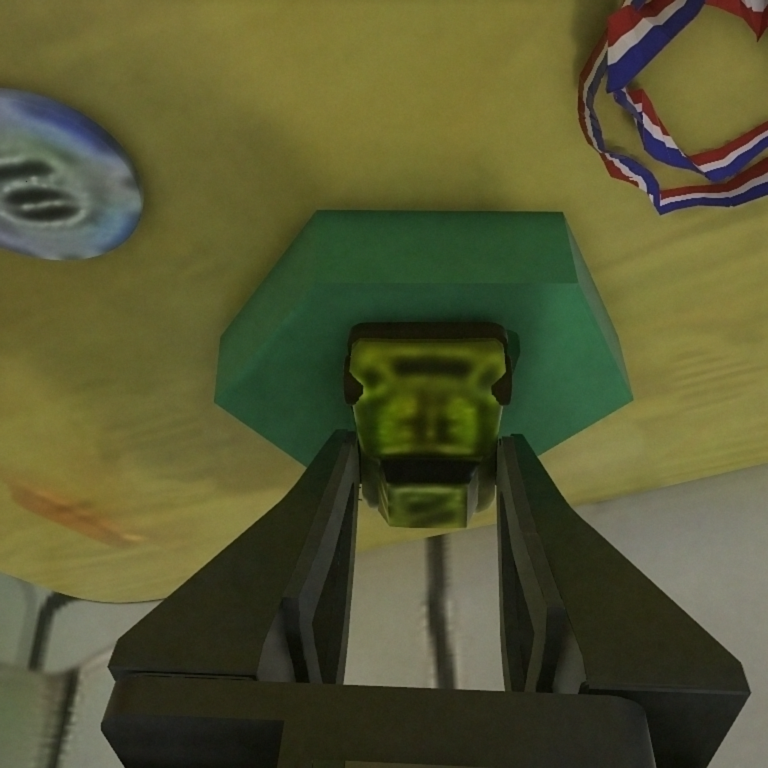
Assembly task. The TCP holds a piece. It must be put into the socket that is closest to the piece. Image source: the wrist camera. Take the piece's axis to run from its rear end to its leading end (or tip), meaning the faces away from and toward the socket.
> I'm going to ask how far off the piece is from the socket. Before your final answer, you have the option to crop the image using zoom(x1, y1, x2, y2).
zoom(290, 190, 650, 550)
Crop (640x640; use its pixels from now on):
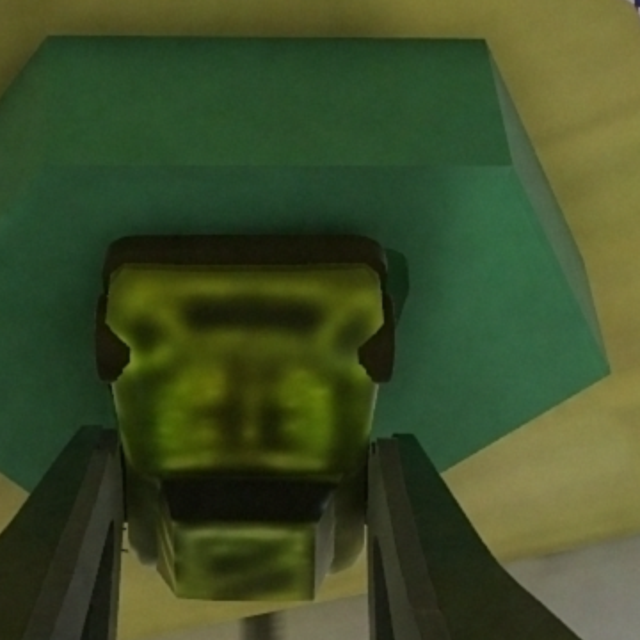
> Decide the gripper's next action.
Swing the piece's rear end 4° right and 8° farther from the camera, pivoting on its leading end. Turn it 6° clockwise, as seen from its rear end. Shift the piece 0.006 m farther from the camera. Then push it straight in.
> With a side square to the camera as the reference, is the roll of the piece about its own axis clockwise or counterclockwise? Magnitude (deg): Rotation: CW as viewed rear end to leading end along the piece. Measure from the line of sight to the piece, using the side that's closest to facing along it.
1° counterclockwise
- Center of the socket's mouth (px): x=244, y=379
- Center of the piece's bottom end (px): x=245, y=384
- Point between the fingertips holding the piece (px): x=244, y=460
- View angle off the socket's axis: 59°
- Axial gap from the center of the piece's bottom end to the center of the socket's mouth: 0.004 m
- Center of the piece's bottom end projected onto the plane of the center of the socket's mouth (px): x=243, y=355
